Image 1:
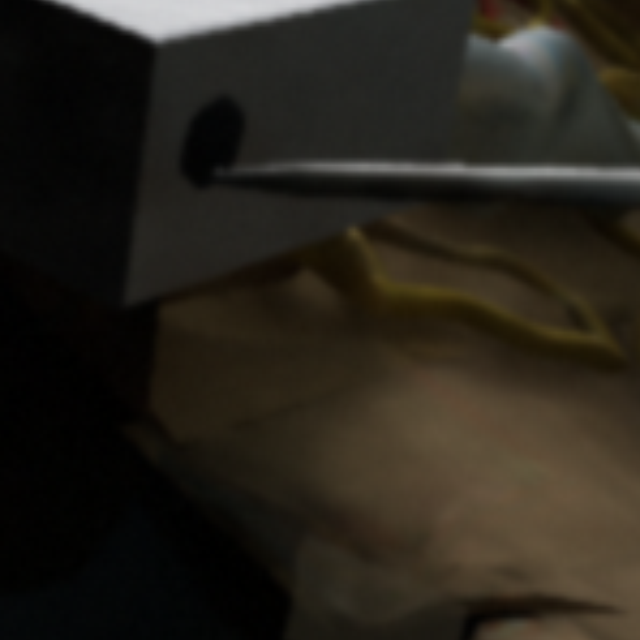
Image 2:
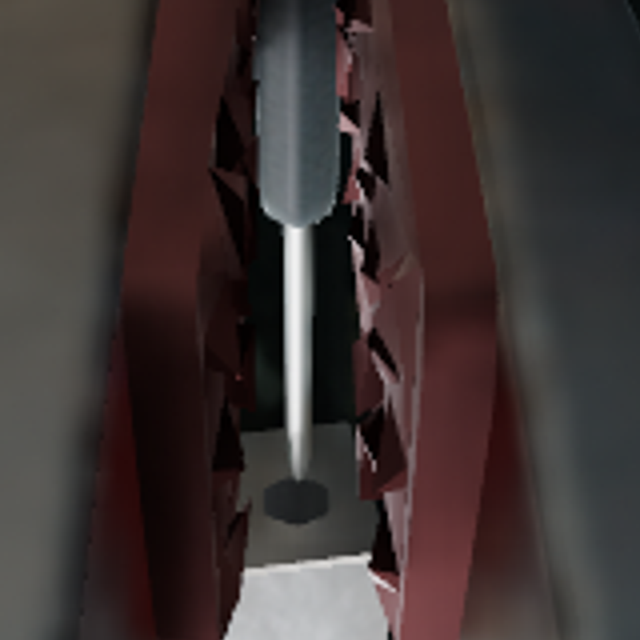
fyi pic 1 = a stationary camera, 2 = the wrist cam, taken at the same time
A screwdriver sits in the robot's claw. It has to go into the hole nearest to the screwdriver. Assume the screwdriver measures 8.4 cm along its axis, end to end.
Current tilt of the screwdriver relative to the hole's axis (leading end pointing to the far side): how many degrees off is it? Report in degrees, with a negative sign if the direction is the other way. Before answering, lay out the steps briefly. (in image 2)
If it were straight, the screwdriver would be seen about 48° from end-on
It's seen about 30° from end-on
Its back end leans 48 - 30 = 18° to the near side, so its leading end points to the far side
=> 18
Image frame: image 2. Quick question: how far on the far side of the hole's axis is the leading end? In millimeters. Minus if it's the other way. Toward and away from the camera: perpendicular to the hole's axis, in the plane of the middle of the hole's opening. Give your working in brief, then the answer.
Image 2: leading end at (299, 476), hole at (296, 500)
Image 1: leading end at (216, 177), hole at (213, 142)
Let g be the gap along the axis, d the offset away from image 2's camera, and s the offset to the right in image 2
s ≈ 0.2 mm
In image 2 it looks 1.9 mm out along the axis: 0.73 g + 0.68 d = 1.9
In image 1 it looks 1.7 mm across the axis (down is positive): 0.97 d + 0.25 s = 1.7
Solving: g = 1.0 mm, d = 1.7 mm
=> 1.7
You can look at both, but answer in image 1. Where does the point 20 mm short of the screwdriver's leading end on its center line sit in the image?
(534, 187)
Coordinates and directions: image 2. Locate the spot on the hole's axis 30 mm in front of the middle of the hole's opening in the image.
(295, 163)
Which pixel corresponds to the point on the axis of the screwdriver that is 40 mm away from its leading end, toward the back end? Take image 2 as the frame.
(296, 115)
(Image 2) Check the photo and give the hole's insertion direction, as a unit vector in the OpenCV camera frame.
[0.00, 0.90, 0.44]
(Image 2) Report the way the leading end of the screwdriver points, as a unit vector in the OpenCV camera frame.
[0.01, 0.72, 0.69]
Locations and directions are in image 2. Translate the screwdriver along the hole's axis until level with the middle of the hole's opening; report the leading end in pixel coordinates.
(299, 485)
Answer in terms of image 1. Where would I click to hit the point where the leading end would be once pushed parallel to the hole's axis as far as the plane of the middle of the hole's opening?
(203, 172)
